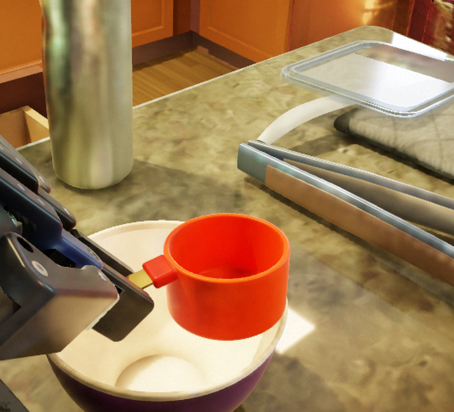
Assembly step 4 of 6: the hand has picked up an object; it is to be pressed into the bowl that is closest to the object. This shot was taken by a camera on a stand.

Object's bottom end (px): (226, 305)
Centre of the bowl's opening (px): (162, 295)
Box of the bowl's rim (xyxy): [37, 222, 282, 391]
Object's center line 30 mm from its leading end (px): (227, 248)
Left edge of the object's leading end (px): (169, 306)
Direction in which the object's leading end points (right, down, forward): [-0.02, 0.87, 0.50]
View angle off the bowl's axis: 47°
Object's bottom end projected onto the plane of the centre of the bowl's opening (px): (226, 313)
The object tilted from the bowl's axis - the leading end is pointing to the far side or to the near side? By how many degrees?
Near side, 6°
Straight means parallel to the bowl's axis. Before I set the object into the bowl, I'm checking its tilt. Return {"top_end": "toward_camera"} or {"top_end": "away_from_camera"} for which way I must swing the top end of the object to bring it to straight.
{"top_end": "toward_camera"}
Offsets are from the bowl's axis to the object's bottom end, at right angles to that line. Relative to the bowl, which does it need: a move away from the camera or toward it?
away
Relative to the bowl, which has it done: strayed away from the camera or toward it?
toward
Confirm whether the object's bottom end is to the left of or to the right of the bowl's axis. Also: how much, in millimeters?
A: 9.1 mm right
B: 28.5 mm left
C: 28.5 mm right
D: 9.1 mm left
C
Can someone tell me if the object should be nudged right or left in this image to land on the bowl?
It should be nudged left.
